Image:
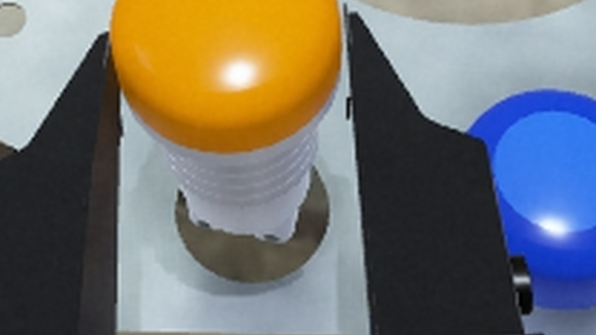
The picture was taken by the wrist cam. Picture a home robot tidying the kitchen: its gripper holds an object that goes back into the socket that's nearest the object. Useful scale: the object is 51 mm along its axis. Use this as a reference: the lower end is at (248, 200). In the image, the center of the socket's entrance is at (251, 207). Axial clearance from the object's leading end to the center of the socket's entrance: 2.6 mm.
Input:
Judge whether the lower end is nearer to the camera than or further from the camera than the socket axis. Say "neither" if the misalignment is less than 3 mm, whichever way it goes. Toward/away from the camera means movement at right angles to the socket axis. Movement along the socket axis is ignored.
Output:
neither
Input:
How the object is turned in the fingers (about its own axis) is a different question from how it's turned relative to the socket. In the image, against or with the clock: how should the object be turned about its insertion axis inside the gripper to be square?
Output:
against the clock
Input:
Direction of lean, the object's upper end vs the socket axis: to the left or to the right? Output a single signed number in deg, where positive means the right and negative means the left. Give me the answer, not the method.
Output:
-0.4
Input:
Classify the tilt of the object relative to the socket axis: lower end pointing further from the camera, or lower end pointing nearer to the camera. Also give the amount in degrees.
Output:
further, 0.5°
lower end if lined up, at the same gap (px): (250, 199)
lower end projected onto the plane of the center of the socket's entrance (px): (249, 209)
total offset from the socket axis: 0 mm
